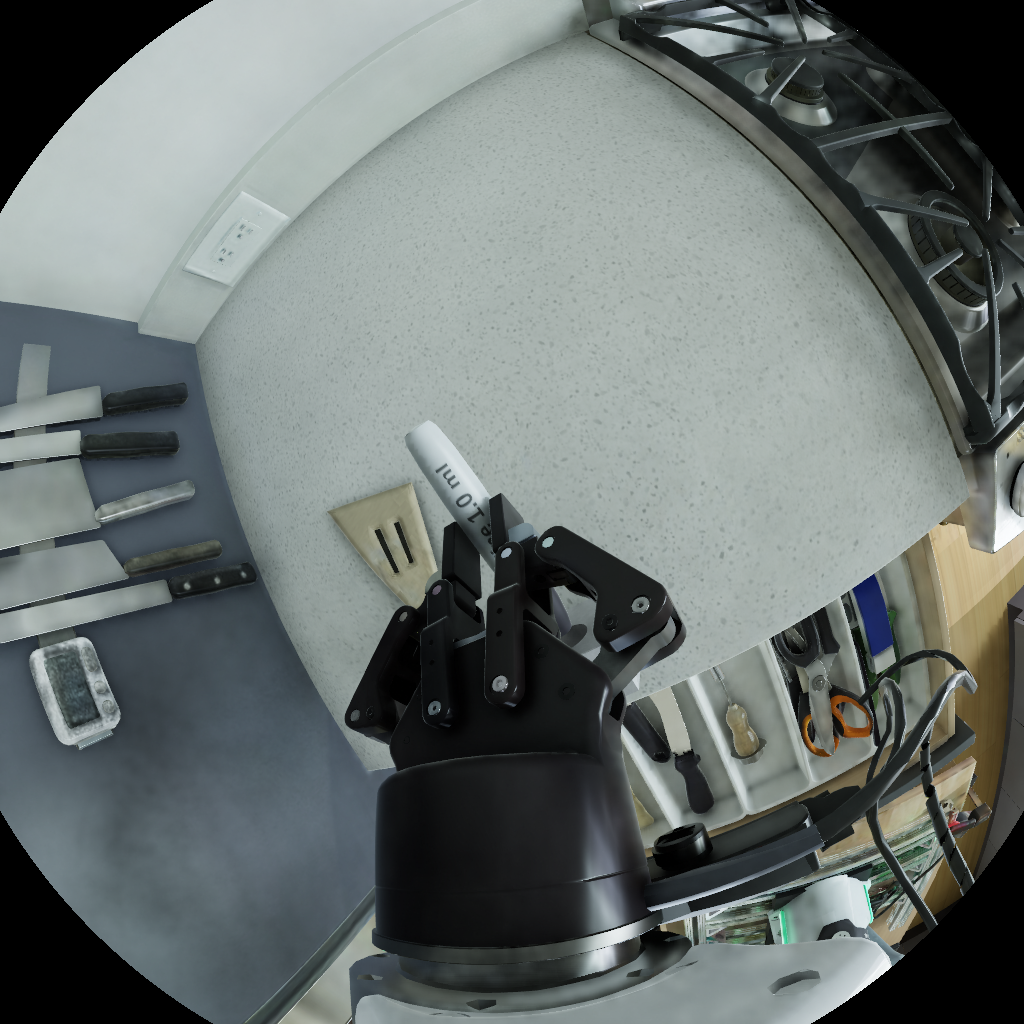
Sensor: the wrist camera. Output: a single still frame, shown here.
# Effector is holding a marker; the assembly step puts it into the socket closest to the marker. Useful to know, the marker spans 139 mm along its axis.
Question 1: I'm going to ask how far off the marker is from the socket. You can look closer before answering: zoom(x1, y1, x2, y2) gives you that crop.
zoom(510, 590, 610, 690)
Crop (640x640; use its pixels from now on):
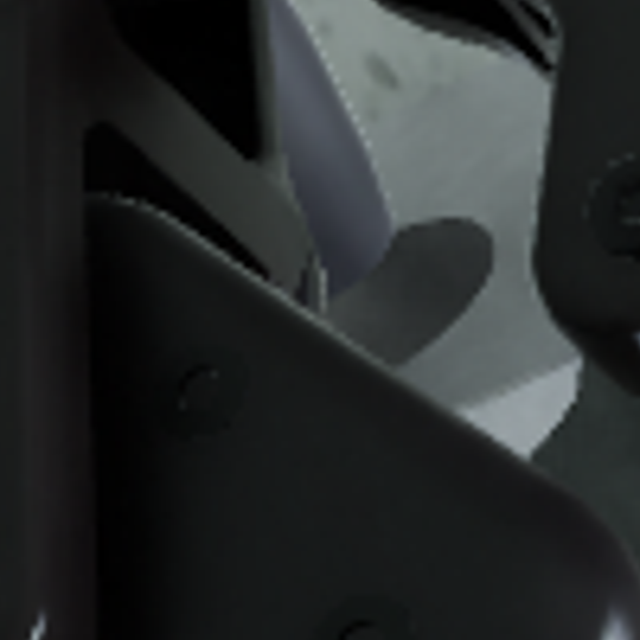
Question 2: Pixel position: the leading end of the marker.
[331, 256]
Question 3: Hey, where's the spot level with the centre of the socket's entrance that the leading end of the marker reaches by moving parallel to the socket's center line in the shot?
[381, 327]
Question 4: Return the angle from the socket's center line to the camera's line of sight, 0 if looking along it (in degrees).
62°
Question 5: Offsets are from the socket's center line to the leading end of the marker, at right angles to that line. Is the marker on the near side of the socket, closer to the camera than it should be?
Yes
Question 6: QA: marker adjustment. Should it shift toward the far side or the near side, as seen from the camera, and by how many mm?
Far side, 4.3 mm
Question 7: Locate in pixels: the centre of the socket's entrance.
[368, 309]
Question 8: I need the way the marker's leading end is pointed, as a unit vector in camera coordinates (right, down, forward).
[0.54, 0.78, 0.31]
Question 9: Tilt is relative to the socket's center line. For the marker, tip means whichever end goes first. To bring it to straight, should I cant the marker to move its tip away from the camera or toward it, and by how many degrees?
Tip toward the camera, 9°
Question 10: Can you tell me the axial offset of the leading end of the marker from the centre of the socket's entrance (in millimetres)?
9.2 mm
